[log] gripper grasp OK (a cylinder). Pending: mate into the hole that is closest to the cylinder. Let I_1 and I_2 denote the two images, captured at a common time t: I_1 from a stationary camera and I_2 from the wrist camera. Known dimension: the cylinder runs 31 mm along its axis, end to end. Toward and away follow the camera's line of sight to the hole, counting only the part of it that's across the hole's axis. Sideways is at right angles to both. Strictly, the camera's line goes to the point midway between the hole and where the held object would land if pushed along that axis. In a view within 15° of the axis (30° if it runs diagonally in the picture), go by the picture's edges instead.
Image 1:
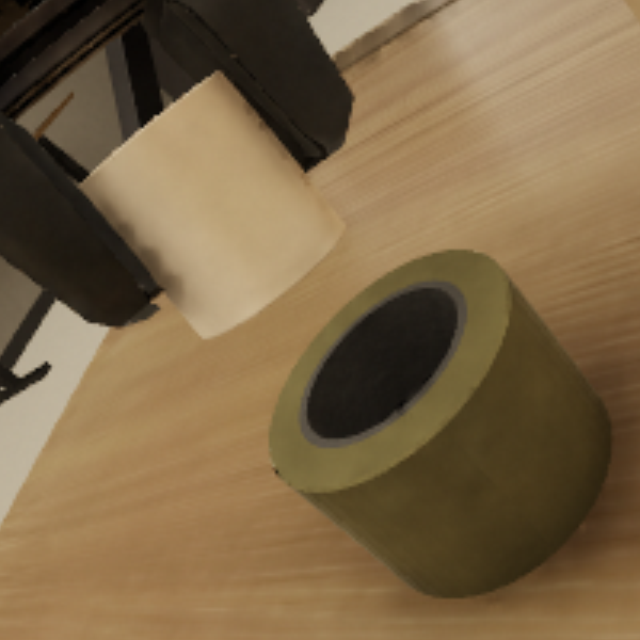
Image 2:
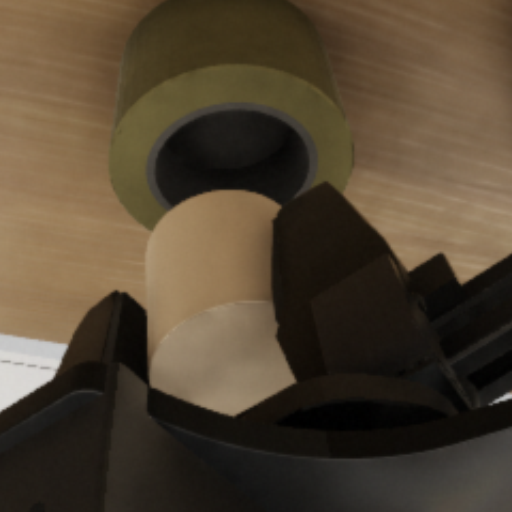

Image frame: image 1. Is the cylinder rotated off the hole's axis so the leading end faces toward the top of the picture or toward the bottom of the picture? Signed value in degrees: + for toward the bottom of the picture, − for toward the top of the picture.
+8
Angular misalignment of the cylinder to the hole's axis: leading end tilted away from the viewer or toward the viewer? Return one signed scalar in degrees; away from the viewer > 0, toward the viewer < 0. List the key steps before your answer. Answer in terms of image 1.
If it were straight, the cylinder would be seen about 70° from end-on
It's seen about 79° from end-on
Its tail end leans 79 - 70 = 9° away from the viewer, so its leading end points toward the viewer
=> -9
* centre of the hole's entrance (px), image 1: (379, 360)
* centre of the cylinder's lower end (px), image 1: (272, 280)
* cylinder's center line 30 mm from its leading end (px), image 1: (149, 135)
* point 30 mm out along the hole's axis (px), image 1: (255, 241)
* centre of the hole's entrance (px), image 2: (232, 170)
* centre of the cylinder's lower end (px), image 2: (223, 253)
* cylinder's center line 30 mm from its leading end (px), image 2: (241, 369)
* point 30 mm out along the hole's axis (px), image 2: (241, 281)
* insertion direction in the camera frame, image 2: [-0.07, -0.72, 0.69]
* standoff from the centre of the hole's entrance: 23.0 mm
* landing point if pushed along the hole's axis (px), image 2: (218, 171)
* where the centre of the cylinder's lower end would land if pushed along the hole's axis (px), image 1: (365, 368)
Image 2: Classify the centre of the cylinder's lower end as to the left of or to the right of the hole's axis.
left
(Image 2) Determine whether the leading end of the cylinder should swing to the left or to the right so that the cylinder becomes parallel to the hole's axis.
right
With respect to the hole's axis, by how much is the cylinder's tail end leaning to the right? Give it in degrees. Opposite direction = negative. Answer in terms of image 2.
+3
